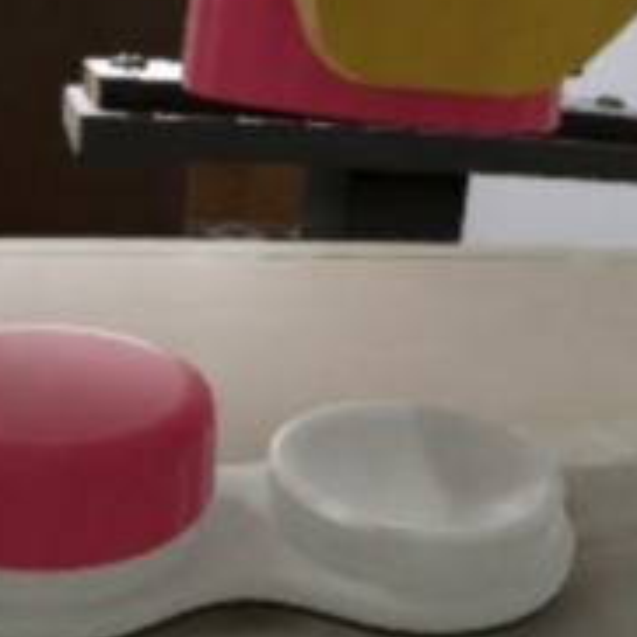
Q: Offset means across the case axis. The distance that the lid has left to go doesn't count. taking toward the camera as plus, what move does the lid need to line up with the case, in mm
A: -3 mm

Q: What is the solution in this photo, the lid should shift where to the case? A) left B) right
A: B

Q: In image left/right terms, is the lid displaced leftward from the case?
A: Yes
